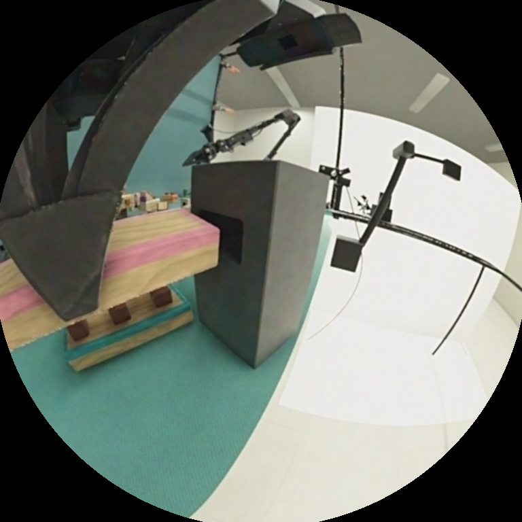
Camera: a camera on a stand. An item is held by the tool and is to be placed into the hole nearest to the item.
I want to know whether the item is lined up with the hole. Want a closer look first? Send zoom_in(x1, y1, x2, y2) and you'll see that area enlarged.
zoom_in(90, 110, 330, 350)
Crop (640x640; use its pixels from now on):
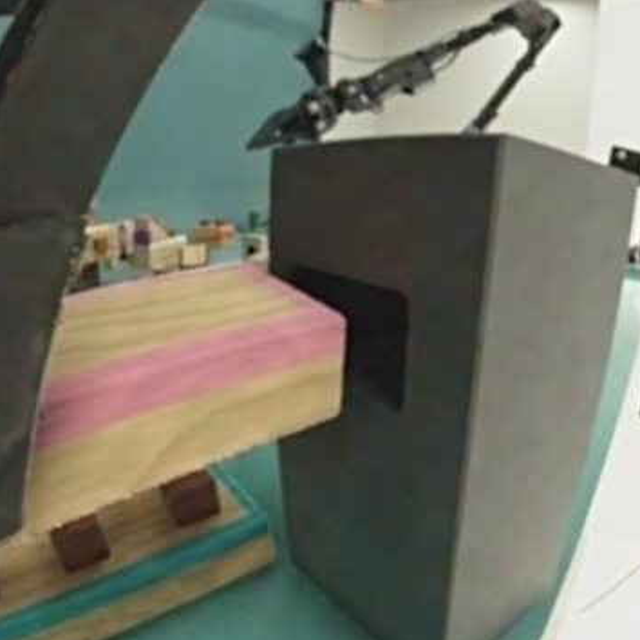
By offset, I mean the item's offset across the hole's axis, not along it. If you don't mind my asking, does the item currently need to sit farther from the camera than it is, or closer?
closer
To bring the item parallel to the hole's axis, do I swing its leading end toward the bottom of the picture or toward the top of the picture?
Down
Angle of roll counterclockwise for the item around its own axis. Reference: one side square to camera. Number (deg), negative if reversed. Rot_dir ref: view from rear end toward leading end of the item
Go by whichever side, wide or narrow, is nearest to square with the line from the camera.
-27
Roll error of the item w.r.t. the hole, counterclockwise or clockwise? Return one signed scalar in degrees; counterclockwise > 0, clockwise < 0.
-7
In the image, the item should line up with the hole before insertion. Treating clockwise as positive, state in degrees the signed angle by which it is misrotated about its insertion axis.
+7°
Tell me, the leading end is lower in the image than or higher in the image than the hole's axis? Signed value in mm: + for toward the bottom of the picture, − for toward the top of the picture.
-1.6
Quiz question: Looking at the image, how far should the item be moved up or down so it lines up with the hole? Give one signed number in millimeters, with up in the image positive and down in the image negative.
-1.6 mm
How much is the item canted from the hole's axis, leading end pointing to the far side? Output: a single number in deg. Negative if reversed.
0
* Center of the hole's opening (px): [337, 329]
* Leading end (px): [287, 329]
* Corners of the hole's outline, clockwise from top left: [286, 261], [410, 294], [403, 415], [287, 353]
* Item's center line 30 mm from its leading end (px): [105, 380]
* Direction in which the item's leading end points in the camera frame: [0.65, -0.29, 0.70]
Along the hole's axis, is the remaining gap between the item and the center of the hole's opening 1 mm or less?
No
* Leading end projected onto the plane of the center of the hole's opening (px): [330, 321]
